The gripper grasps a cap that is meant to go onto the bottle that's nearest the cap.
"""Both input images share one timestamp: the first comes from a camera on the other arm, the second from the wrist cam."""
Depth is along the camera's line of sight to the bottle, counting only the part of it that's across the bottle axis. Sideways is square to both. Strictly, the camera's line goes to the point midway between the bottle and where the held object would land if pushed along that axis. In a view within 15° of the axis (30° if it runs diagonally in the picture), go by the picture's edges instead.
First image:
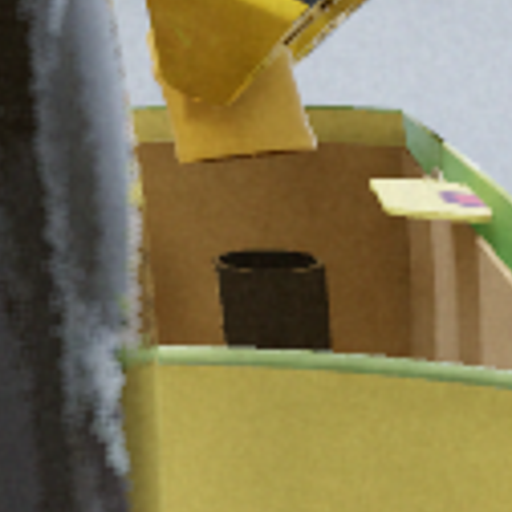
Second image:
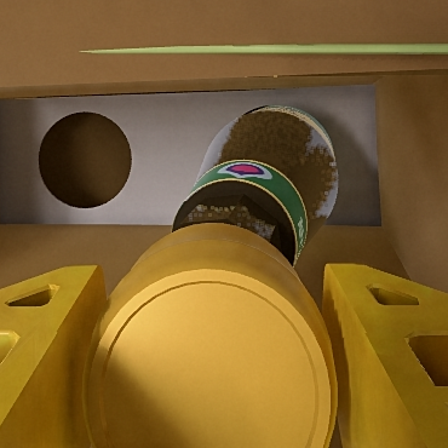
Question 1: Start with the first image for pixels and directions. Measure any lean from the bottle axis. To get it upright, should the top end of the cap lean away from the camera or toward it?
toward
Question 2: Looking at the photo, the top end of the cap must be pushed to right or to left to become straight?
right
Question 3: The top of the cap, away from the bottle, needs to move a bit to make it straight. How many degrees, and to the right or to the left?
6° to the right
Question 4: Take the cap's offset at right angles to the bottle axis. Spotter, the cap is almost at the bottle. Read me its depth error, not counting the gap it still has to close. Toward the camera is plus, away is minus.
-5.1 mm
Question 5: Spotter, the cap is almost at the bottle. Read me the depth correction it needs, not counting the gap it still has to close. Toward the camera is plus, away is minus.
+5.1 mm
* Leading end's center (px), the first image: (248, 155)
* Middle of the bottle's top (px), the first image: (268, 259)
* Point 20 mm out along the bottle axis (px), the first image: (257, 180)
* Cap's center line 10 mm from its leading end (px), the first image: (237, 116)
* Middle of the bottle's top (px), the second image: (211, 280)
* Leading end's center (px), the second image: (213, 319)
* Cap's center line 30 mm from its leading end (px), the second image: (209, 383)
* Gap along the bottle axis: 2.53 cm
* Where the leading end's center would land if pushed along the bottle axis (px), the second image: (233, 275)
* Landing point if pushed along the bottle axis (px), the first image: (262, 255)
